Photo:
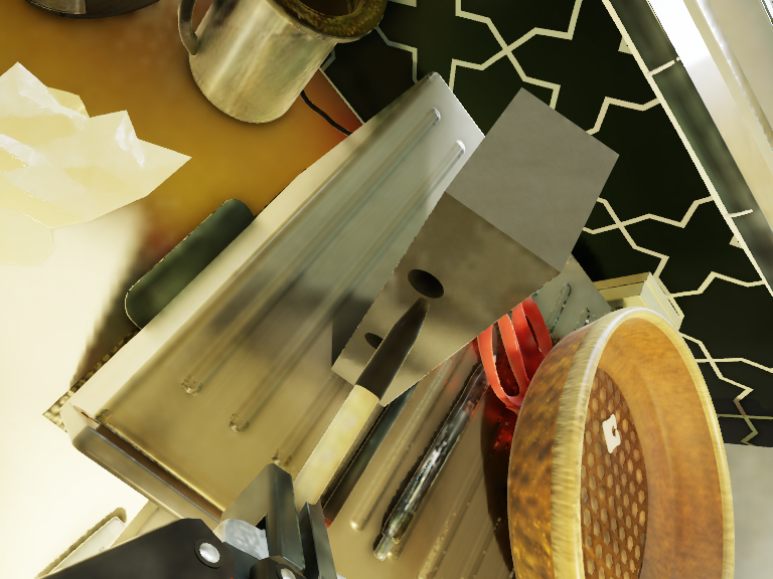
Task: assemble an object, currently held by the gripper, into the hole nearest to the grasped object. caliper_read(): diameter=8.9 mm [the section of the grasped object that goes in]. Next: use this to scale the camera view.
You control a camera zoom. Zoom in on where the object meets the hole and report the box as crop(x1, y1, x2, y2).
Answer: crop(370, 270, 510, 410)
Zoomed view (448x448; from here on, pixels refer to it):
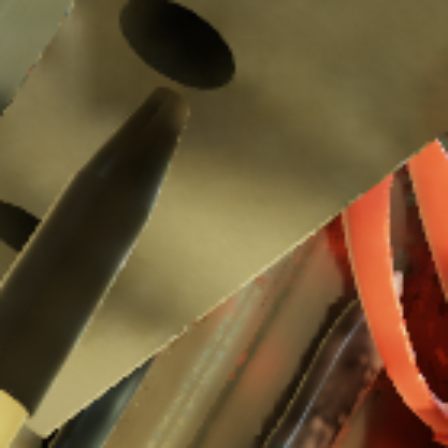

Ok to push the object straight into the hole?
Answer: No. Swing the object's tail end 8° toward the camera, pivoting on its leading end. Shift the object 3 mm left. Then push it straight in.

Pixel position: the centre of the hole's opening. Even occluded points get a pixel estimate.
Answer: (176,43)

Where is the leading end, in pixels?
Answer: (173,97)

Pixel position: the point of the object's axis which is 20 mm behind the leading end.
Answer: (68,265)

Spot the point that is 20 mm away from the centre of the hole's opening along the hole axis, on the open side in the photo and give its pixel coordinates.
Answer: (74,194)

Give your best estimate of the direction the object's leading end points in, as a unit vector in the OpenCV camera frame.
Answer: [0.52, -0.77, 0.37]

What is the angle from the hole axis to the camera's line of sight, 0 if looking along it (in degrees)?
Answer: 58°

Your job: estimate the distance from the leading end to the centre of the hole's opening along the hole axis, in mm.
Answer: 5 mm

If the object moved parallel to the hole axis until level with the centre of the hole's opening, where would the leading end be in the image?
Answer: (197,60)

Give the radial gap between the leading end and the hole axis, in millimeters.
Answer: 3 mm
